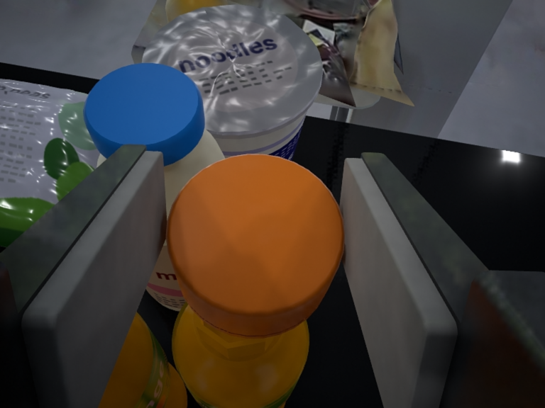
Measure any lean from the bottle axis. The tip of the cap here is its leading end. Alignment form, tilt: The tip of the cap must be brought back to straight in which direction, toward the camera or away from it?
The tip must be brought back 3° toward the camera.
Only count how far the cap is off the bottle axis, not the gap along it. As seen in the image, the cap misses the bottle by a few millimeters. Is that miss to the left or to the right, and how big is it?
To the right, 3.9 mm
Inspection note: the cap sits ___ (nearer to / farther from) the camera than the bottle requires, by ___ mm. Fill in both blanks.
Nearer to, 3.7 mm
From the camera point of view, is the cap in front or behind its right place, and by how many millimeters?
In front, 3.7 mm
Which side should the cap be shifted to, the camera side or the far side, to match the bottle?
The far side, 3.7 mm.
